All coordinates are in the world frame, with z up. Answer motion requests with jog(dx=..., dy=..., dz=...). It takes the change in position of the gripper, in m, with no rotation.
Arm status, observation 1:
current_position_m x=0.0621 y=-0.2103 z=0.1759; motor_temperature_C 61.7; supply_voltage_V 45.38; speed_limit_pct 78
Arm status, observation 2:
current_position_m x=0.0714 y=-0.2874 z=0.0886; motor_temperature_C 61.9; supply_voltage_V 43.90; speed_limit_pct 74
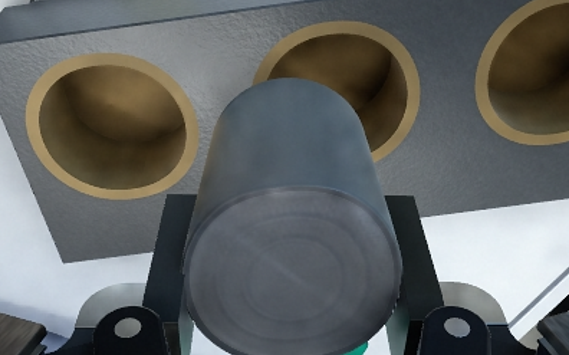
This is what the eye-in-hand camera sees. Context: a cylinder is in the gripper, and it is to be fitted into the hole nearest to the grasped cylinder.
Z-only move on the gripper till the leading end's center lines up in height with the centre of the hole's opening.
jog(dx=0.0000, dy=0.0000, dz=-0.0227)
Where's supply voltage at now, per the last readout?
43.90 V
